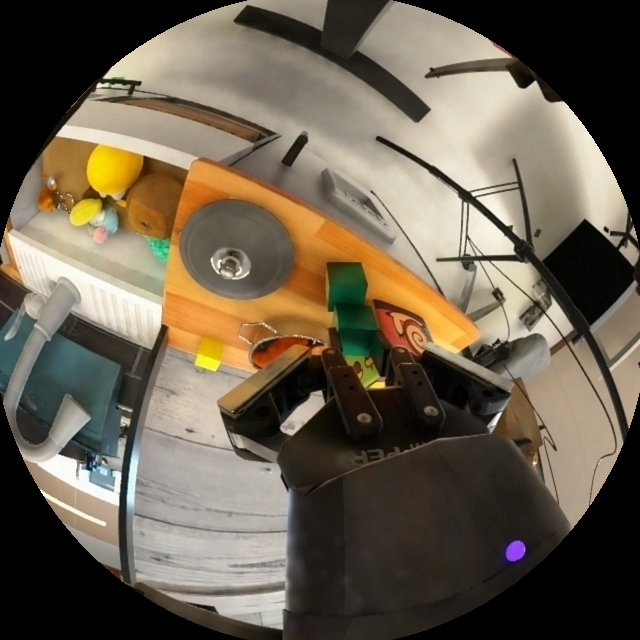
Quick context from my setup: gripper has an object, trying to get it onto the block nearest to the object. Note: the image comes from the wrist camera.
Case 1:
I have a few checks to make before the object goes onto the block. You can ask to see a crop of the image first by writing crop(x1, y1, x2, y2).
crop(280, 270, 400, 390)
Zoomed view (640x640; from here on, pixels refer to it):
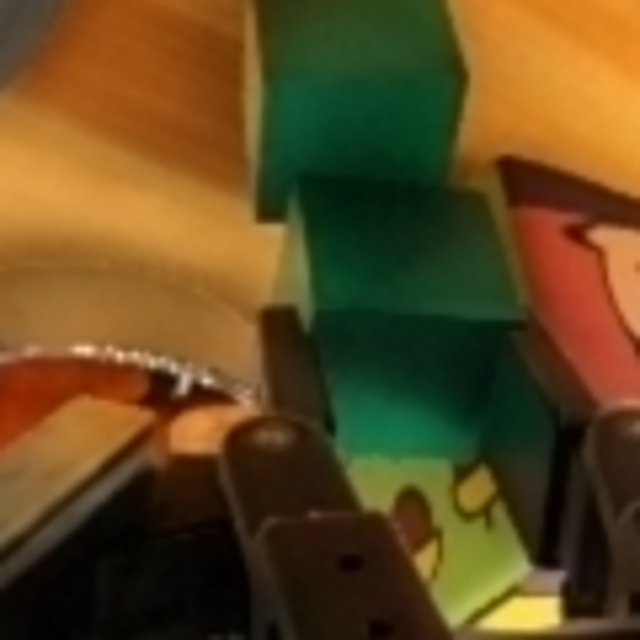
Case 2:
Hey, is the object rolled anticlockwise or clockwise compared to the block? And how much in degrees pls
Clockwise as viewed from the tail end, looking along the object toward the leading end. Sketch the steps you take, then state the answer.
Across its leading end, its midline runs from [279, 246] to [463, 261]
Matched to the block, that would run from [278, 255] to [465, 252]
So it's rolled about 7° clockwise
So: Clockwise, 7°
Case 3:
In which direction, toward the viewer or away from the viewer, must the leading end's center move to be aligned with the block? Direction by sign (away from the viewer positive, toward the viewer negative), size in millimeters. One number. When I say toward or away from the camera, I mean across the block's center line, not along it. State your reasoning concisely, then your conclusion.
Leading end at [373, 254], block at [358, 155]
Gap along the axis ≈ 3.1 mm
Pushed straight on, it lands at [370, 239]
Its miss has a component of 84.8 px away from the viewer
Scale that way ≈ 4.5 px/mm
Offset = 84.8 / 4.5 = 18.8 mm
So: -18.8
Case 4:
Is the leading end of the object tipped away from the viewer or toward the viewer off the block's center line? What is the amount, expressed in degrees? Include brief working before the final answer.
If it were straight, the object would be seen about 50° from end-on
It's seen about 41° from end-on
Its tail end leans 50 - 41 = 9° toward the viewer, so its leading end points away from the viewer
So: Away, 9°
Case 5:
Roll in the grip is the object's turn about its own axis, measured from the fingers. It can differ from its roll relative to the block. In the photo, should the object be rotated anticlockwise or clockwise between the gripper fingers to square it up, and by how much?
It should be rotated 6° anticlockwise between the fingers.
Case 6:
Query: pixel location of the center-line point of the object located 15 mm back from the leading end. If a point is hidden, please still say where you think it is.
[386, 320]
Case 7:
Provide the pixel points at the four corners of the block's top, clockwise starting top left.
[260, 79], [472, 77], [442, 221], [253, 226]
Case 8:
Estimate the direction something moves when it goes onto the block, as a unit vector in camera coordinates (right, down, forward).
[-0.04, -0.76, 0.65]
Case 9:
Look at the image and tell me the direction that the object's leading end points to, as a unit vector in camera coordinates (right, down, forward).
[-0.03, -0.65, 0.76]
